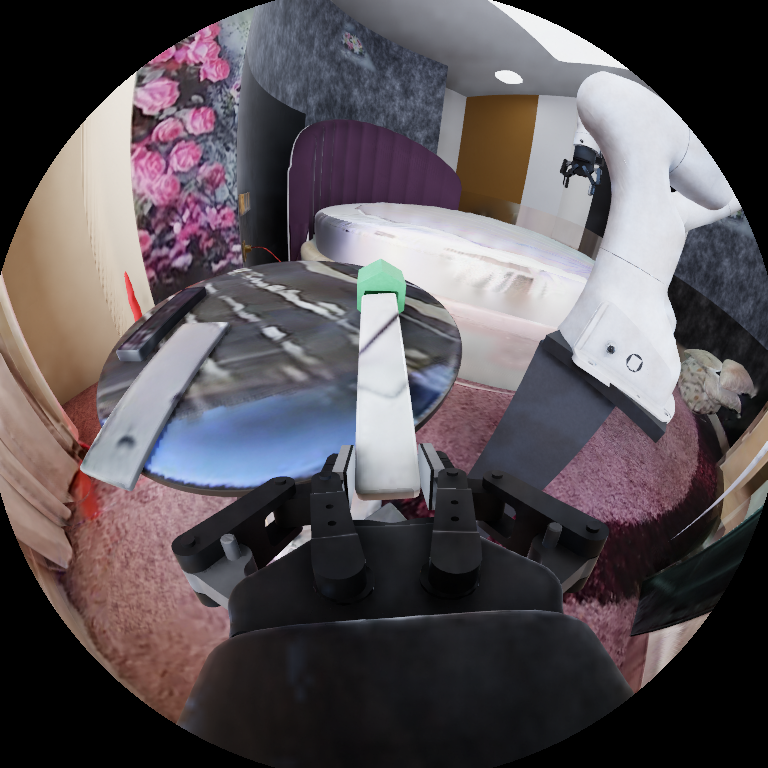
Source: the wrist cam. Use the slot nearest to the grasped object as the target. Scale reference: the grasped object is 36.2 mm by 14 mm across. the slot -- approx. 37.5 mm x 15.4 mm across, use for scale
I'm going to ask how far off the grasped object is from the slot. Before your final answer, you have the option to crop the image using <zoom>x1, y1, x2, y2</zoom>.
<zoom>310, 270, 420, 380</zoom>
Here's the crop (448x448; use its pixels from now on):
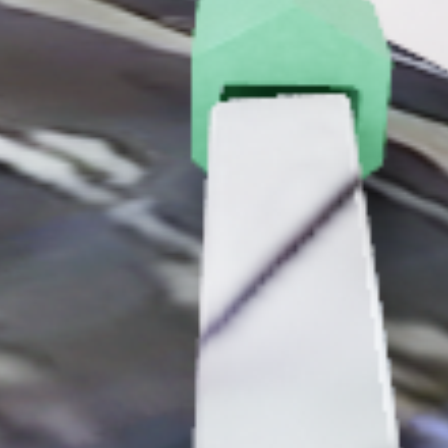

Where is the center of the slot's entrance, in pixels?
[289, 111]

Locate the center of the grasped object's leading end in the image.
[281, 116]

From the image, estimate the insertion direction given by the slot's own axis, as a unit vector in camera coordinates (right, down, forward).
[-0.04, -0.66, 0.75]

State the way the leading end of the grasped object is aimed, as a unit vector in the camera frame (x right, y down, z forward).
[-0.04, -0.73, 0.68]

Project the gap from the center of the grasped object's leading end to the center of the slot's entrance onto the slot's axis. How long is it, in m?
Can't tell exactly at this size: probably 0.000 to 0.028 m. A closer look would settle it.

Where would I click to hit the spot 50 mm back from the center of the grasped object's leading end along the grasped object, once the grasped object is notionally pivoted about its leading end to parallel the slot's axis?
[286, 204]

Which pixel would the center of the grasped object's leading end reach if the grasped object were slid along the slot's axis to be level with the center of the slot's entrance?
[280, 111]

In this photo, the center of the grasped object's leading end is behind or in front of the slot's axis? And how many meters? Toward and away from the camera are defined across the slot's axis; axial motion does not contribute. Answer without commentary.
0.000 m

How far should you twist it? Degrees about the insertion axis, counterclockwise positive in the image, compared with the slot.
-6

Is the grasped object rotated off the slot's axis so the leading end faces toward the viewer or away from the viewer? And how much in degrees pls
Toward, 5 deg

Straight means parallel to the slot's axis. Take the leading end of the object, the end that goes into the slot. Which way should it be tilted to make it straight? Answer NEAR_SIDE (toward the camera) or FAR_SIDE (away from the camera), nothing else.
FAR_SIDE

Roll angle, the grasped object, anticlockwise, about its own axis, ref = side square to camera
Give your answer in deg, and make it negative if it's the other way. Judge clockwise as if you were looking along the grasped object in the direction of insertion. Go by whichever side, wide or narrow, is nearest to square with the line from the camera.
1
